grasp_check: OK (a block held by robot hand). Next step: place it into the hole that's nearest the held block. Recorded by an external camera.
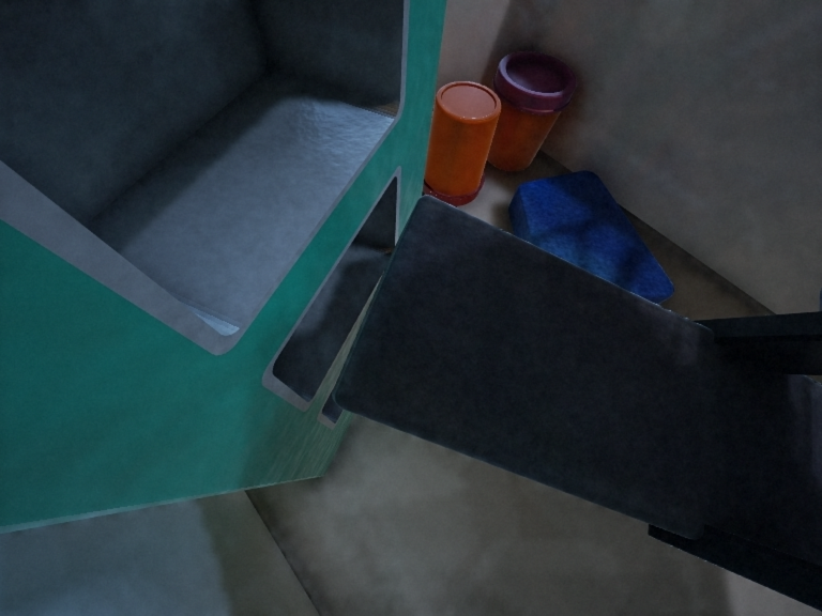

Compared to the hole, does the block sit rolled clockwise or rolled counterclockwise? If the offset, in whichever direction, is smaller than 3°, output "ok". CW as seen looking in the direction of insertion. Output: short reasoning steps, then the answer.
Across its leading end, its midline runs from x=329, y=400 to x=406, y=219
Matched to the hole, that would run from x=329, y=400 to x=403, y=225
So it's rolled about 7° counterclockwise
Answer: counterclockwise
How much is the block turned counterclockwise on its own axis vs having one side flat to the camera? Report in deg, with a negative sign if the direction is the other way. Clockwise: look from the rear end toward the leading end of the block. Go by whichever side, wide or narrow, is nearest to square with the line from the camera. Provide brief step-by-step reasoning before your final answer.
Across its leading end, its midline runs from x=329, y=400 to x=406, y=219
Square to the camera, that would run from x=330, y=395 to x=412, y=208
So it's rolled about 17° clockwise
Answer: -17
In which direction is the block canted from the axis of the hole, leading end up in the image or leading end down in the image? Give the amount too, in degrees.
up, 1°
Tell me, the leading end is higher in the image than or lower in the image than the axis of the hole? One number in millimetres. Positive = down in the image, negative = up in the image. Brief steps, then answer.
Leading end at x=371, y=300, hole at x=352, y=292
Gap along the axis ≈ 5.2 mm
Pushed straight in, it lands at x=352, y=292
Its miss has a component of 0.4 px down in the image
Scale that way ≈ 4.17 px/mm
Offset = 0.4 / 4.17 = 0.1 mm
Answer: 0.1
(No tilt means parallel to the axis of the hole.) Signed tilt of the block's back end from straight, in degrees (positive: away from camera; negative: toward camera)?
+15°
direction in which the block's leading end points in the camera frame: [-0.91, -0.39, -0.14]
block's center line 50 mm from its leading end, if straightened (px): x=577, y=386
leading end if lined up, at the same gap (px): x=371, y=300
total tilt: 15°
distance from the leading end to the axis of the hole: 0.4 mm
